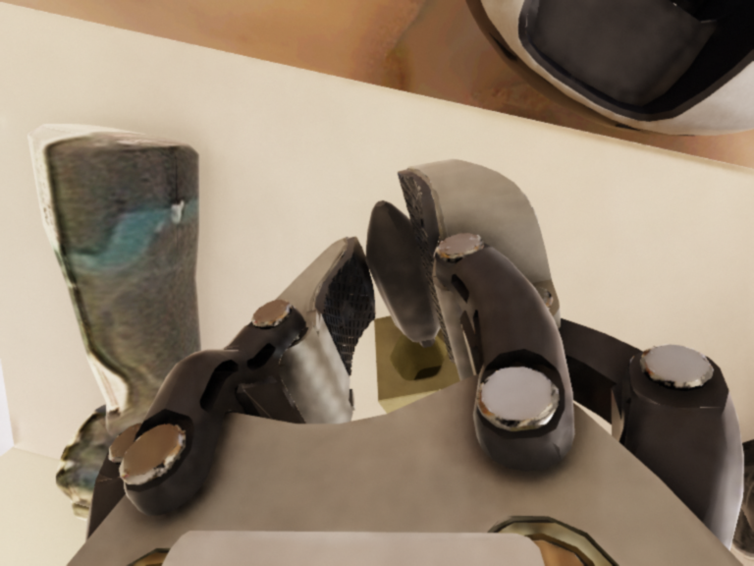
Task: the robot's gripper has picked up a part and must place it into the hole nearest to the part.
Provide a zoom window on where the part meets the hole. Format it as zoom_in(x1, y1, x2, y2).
zoom_in(290, 190, 530, 430)
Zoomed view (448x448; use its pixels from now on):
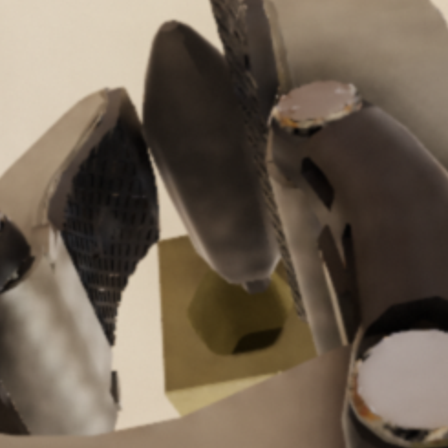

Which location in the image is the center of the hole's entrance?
(239, 305)

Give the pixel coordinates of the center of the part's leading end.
(256, 282)

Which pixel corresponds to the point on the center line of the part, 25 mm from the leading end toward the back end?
(223, 186)

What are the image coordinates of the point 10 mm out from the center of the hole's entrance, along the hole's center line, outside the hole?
(227, 280)

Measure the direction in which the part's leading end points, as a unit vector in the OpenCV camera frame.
[0.30, 0.74, 0.60]

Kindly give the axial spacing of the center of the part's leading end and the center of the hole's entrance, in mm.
5 mm

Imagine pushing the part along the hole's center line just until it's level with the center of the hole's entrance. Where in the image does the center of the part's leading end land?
(261, 294)

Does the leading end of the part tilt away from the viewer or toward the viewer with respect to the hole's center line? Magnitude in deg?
Toward, 11°
